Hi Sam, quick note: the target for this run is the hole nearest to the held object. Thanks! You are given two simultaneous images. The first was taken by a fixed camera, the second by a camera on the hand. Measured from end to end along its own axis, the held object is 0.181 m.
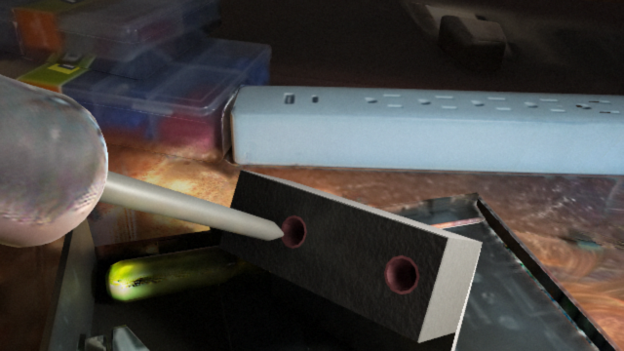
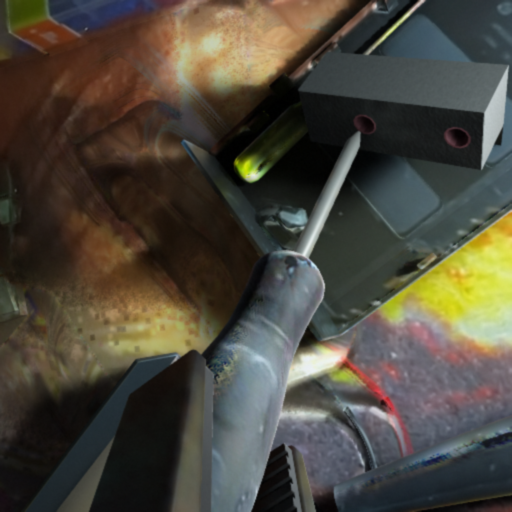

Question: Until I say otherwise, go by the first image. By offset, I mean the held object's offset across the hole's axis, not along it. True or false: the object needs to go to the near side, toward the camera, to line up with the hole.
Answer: True

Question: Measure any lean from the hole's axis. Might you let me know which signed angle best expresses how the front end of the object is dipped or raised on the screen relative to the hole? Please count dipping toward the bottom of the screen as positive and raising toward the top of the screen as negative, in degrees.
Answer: +5.3°

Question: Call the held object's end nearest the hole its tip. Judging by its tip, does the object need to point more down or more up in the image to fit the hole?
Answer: up

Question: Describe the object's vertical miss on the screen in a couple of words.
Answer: Too far down

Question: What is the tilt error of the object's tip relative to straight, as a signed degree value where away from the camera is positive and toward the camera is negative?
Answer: +11.5°

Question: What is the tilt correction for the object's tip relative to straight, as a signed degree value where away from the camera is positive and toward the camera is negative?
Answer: -11.5°

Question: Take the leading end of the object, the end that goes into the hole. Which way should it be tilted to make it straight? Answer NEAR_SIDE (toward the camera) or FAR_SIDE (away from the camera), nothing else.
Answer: NEAR_SIDE
